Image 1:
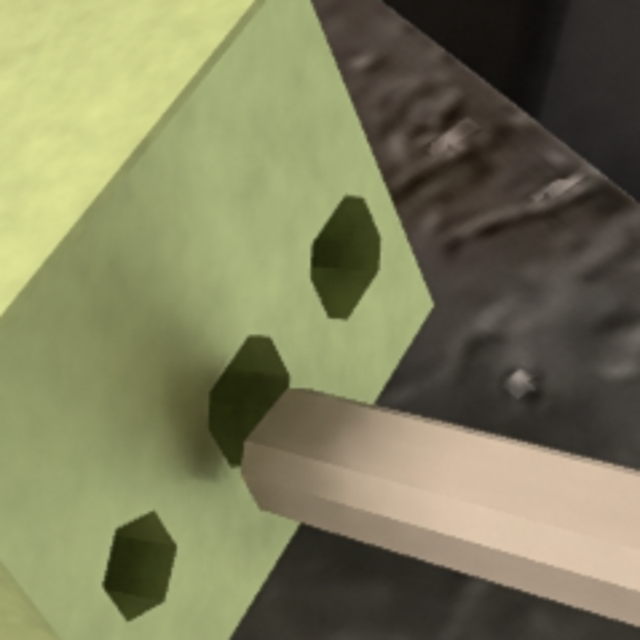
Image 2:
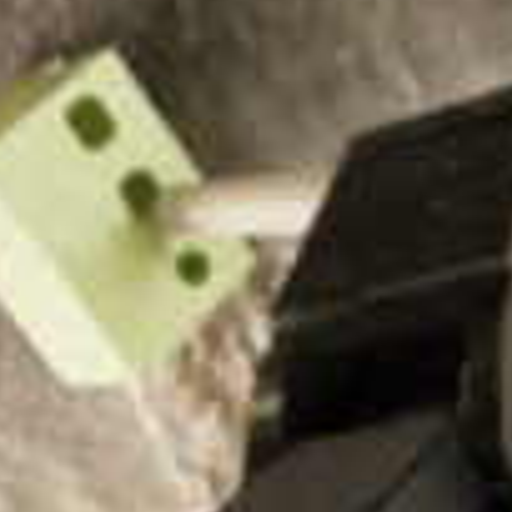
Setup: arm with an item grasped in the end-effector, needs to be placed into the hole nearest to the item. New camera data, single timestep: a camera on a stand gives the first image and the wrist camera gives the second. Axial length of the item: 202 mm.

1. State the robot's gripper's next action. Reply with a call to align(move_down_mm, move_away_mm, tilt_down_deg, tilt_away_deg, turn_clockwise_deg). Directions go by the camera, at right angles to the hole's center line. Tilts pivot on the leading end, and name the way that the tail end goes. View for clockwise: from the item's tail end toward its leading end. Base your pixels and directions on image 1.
align(-3.7, 3.2, -6, 3, 0)
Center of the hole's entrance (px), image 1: (250, 401)
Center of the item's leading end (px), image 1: (284, 448)
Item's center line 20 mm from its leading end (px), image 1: (478, 502)
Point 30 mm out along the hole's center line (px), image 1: (553, 439)
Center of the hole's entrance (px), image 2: (143, 196)
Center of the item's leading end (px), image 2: (172, 211)
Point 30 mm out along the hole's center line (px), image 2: (226, 176)
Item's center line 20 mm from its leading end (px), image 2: (236, 207)
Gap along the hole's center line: 7 mm
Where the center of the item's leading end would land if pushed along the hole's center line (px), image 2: (155, 214)
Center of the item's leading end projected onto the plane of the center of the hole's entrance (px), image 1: (223, 440)
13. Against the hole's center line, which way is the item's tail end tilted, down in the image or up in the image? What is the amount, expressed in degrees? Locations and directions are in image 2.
5° down
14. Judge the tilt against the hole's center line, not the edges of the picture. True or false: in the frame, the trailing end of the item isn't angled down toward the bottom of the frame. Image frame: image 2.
False
